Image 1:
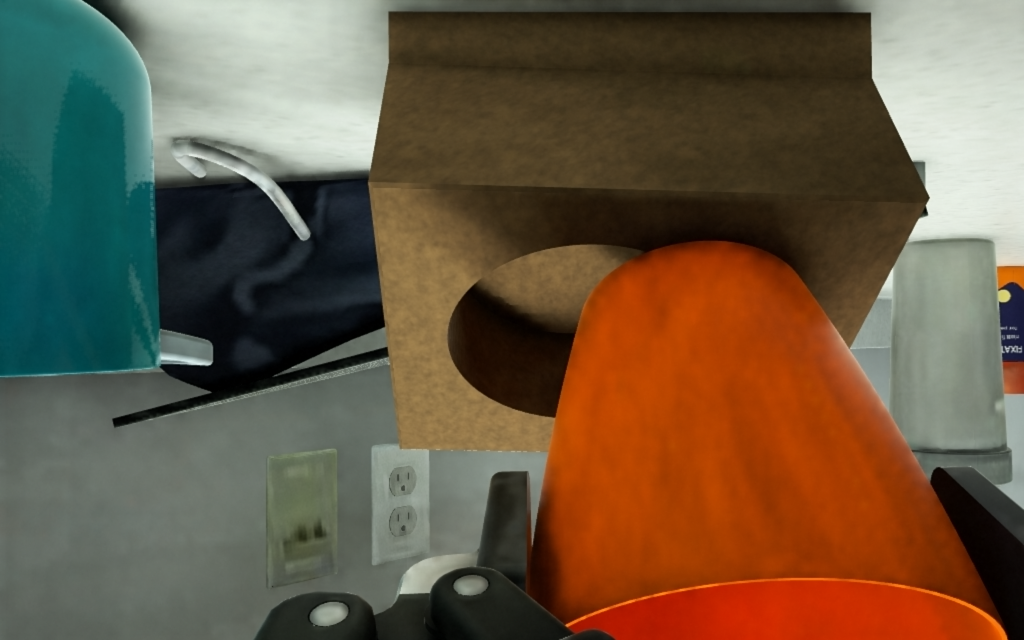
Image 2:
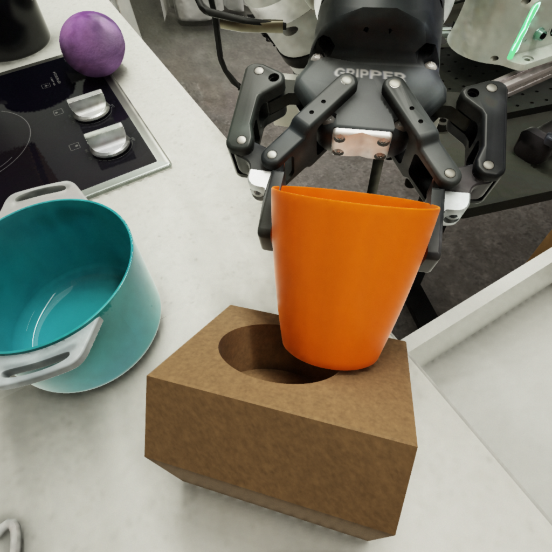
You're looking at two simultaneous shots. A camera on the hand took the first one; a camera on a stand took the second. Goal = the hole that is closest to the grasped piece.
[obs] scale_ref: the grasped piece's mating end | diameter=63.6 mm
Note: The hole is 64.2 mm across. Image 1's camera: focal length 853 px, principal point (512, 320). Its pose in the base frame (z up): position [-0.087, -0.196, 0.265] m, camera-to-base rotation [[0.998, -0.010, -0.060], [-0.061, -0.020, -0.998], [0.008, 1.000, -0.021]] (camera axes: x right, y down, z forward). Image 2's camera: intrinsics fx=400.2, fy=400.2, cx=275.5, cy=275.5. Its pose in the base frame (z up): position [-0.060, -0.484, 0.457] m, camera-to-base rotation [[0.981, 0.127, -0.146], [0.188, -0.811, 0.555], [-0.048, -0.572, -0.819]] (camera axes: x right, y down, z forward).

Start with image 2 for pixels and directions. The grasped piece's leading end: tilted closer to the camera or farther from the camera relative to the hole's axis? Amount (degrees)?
0 degrees
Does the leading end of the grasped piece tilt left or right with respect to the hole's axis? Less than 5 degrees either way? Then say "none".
none
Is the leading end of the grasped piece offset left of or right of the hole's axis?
Right
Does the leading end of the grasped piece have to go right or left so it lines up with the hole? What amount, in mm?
Left, 24.8 mm
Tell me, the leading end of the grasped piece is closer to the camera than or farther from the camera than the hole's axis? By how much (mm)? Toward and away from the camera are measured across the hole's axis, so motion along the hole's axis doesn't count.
Farther, 8.5 mm
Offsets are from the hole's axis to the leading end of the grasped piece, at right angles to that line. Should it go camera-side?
Yes.
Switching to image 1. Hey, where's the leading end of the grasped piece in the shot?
(691, 318)
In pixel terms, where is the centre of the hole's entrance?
(582, 342)
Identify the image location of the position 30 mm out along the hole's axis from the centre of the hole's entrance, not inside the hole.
(590, 449)
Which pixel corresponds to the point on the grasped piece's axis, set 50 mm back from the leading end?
(725, 518)
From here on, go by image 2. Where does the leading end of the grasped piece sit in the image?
(329, 347)
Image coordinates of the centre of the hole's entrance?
(281, 349)
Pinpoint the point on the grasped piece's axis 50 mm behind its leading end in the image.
(344, 255)
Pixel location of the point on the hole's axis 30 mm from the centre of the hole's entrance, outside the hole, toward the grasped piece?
(288, 295)
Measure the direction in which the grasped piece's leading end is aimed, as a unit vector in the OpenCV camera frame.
[-0.10, 0.96, 0.28]
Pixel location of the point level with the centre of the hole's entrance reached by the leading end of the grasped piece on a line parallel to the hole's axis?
(329, 350)
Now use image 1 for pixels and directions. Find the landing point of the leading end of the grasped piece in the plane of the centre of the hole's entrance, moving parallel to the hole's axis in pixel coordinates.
(690, 312)
